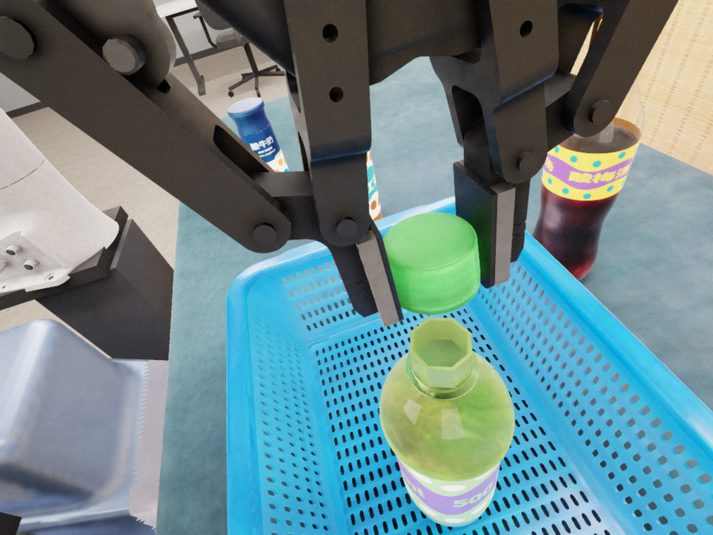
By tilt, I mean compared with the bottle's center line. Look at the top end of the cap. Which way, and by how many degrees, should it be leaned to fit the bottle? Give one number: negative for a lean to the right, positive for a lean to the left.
-2°
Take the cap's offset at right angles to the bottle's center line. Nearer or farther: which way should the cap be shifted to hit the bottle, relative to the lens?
Nearer
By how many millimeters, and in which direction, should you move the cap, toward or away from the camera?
4.4 mm toward the camera
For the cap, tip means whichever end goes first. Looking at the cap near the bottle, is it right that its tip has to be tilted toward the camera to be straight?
No
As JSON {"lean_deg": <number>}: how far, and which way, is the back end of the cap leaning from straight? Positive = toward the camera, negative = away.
{"lean_deg": -3}
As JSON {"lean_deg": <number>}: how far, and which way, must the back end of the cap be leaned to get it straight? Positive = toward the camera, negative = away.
{"lean_deg": 3}
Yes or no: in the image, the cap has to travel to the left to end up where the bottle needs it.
No
